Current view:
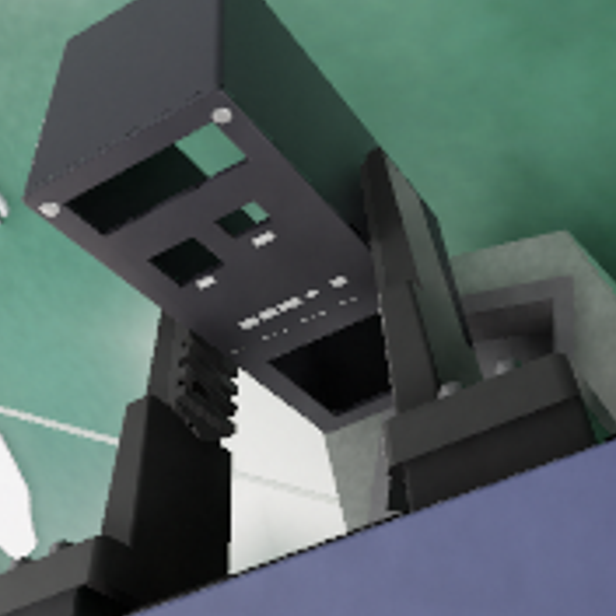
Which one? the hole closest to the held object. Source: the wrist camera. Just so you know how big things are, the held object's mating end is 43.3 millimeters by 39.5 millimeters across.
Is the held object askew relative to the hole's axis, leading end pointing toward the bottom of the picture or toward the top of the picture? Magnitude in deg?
down, 4°
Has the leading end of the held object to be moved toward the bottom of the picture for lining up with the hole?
yes
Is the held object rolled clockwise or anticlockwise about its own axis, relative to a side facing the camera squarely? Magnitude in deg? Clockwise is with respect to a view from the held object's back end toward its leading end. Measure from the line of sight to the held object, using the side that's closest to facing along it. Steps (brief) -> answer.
Across its leading end, its midline runs from x=317, y=351 to x=458, y=288
Square to the camera, that would run from x=329, y=382 to x=440, y=261
So it's rolled about 29° clockwise
Answer: clockwise, 29°
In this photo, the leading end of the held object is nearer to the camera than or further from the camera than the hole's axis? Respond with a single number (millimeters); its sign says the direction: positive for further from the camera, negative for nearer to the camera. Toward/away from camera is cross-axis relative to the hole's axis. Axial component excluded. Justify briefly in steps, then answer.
Leading end at x=386, y=320, hole at x=471, y=402
Gap along the axis ≈ 19.4 mm
Pushed straight in, it lands at x=431, y=356
Its miss has a component of 59.4 px further from the camera
Scale that way ≈ 3.26 px/mm
Offset = 59.4 / 3.26 = 18.2 mm
Answer: +18.2
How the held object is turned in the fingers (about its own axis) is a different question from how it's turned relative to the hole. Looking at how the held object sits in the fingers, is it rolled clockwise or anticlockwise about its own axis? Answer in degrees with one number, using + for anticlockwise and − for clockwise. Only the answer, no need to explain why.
0
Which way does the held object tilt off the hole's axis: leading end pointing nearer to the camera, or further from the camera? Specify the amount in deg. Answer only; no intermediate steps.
further, 7°
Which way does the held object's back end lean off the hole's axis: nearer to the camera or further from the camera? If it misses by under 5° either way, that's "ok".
nearer
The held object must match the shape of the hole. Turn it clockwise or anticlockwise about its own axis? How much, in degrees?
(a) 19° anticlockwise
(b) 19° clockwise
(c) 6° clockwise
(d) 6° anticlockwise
b
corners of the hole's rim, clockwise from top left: x=410, y=324, x=554, y=298, x=554, y=508, x=386, y=511
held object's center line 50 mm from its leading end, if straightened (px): x=247, y=211
